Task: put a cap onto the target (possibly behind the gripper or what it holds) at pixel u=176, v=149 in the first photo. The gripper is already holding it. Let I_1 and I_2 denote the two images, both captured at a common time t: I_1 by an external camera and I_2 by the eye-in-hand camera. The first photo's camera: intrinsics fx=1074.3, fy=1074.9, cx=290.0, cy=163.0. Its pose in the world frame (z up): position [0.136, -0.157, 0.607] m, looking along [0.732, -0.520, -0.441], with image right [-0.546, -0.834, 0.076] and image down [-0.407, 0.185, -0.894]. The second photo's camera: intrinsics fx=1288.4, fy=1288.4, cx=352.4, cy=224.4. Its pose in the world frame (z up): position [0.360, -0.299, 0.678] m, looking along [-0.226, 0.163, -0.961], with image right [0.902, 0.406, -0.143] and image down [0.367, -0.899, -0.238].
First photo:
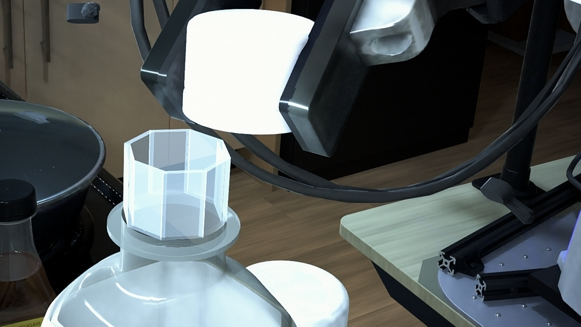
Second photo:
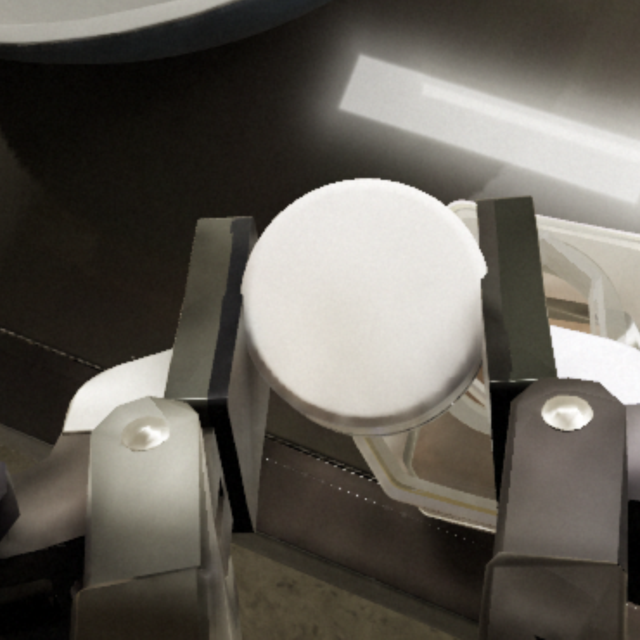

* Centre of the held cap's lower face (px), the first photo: (251, 113)
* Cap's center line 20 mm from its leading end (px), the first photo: (256, 28)
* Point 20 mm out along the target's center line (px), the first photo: (179, 73)
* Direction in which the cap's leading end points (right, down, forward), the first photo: [-0.07, 0.94, 0.35]
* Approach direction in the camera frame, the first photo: [-0.08, 0.89, 0.44]
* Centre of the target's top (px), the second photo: (518, 314)
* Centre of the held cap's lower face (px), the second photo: (374, 319)
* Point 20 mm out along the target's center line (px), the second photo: (515, 287)
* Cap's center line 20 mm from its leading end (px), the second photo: (363, 304)
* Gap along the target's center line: 1.46 cm
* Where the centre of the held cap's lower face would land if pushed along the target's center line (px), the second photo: (387, 336)
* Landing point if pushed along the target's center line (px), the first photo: (247, 169)
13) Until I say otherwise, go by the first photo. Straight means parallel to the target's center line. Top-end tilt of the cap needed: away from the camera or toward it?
The top end needs tilting 6° toward the camera.
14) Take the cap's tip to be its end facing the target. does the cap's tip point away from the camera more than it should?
no
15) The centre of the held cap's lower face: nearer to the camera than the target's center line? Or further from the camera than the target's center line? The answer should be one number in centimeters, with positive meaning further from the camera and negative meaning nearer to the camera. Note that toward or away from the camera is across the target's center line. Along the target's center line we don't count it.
-0.87
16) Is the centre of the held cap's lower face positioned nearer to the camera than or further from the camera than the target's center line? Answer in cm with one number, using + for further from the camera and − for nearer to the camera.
-0.87
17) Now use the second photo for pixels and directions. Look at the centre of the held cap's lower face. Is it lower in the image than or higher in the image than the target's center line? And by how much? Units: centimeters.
Lower, 0.28 cm
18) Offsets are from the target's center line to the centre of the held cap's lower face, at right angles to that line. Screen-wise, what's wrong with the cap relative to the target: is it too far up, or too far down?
It's too far down on the screen.
